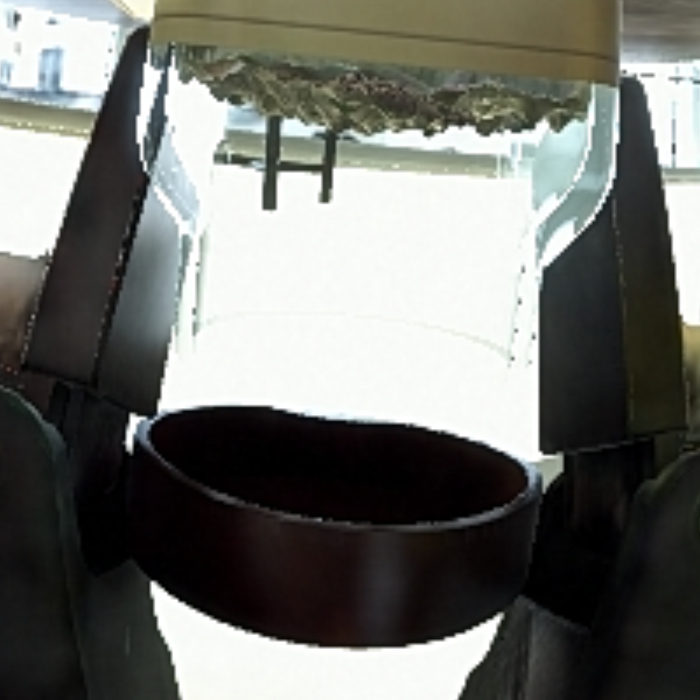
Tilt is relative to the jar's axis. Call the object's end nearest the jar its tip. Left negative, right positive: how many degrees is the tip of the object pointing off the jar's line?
2°
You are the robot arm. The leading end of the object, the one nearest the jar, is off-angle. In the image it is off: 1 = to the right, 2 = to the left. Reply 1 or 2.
1
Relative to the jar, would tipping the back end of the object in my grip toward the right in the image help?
Yes
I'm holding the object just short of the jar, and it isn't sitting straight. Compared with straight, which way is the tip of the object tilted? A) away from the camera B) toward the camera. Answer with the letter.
A
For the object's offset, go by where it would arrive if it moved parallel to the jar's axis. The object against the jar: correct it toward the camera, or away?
away
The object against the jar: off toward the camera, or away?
toward the camera
